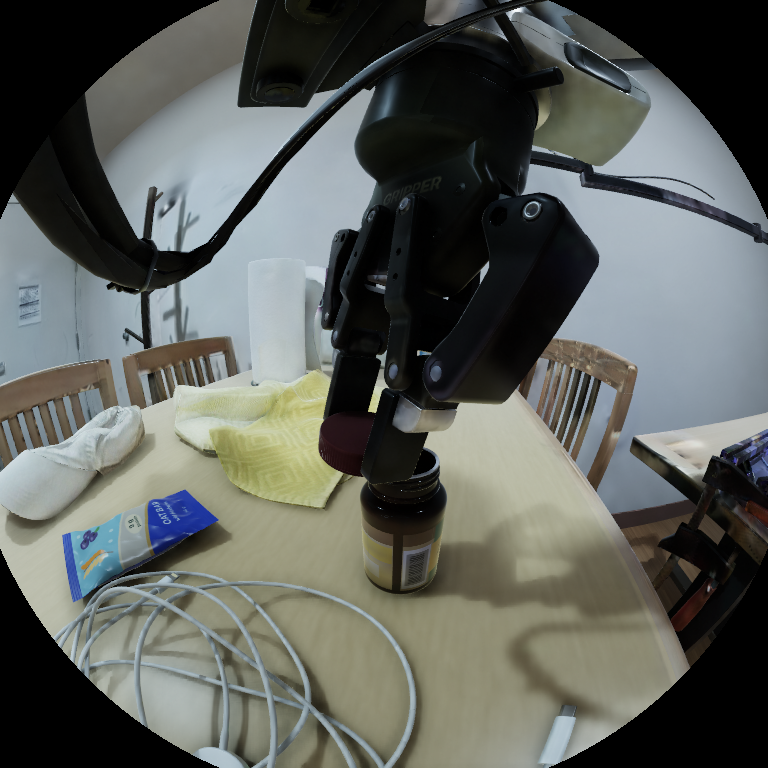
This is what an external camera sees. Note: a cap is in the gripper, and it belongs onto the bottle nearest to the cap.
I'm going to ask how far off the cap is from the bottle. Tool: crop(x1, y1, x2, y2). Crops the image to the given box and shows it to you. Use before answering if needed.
crop(240, 320, 500, 580)
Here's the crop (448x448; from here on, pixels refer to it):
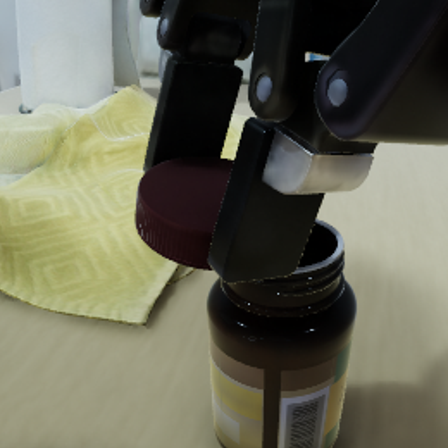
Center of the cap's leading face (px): (211, 223)
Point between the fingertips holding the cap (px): (209, 224)
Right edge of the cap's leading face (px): (287, 232)
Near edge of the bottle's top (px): (288, 272)
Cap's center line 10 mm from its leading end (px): (215, 191)
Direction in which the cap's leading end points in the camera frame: [-0.13, 0.93, 0.33]
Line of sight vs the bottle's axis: 61°
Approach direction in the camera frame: [0.00, 0.97, 0.24]
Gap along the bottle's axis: 9.5 mm
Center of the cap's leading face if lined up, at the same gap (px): (284, 210)
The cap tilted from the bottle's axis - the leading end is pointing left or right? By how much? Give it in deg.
Left, 8°
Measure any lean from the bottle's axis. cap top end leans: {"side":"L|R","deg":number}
{"side":"R","deg":8}
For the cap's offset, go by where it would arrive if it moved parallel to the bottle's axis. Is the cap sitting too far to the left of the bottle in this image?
Yes
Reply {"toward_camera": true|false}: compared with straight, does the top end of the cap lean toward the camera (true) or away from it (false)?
{"toward_camera": true}
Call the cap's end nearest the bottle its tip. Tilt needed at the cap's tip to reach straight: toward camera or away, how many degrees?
Toward, 6°
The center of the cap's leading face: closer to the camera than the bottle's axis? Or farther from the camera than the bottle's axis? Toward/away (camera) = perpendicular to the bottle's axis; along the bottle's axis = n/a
Closer
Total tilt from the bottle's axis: 10°
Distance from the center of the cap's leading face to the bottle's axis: 21.9 mm
